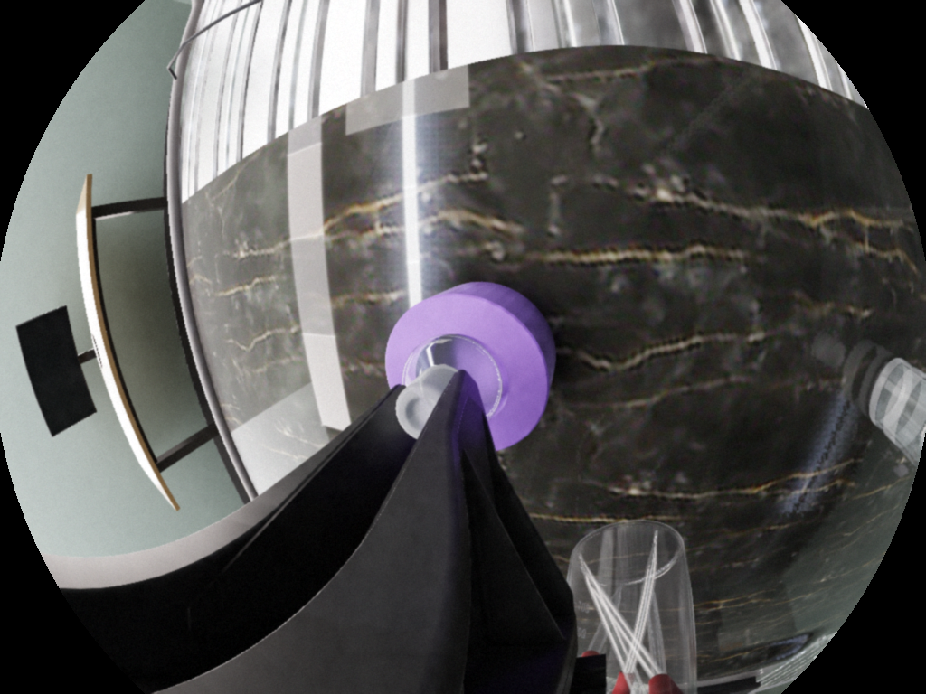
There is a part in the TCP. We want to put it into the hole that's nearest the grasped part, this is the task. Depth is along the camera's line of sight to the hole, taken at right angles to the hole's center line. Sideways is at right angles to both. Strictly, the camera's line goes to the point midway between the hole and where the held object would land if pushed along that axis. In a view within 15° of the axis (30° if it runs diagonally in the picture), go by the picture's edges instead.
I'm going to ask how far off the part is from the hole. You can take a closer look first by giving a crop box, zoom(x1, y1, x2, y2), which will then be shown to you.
zoom(360, 250, 560, 450)
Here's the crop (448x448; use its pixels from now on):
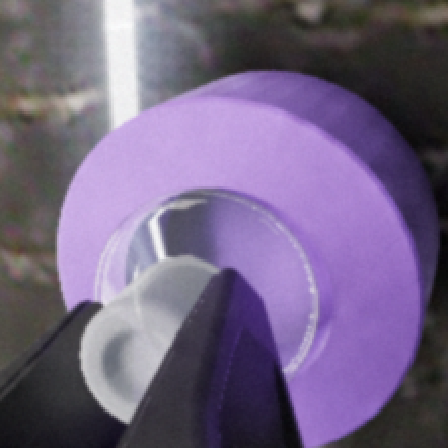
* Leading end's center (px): [209, 297]
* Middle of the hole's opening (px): [224, 295]
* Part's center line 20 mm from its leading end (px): [169, 340]
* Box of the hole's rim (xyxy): [124, 188, 333, 390]
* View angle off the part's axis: 25°
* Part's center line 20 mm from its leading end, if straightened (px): [159, 354]
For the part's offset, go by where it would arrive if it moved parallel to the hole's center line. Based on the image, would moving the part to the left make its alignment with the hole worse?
Yes
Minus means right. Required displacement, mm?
-1.7 mm
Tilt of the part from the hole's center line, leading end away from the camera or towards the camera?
Away
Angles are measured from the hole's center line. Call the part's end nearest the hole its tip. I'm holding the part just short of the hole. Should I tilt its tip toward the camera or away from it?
Toward the camera.
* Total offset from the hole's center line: 1.7 mm
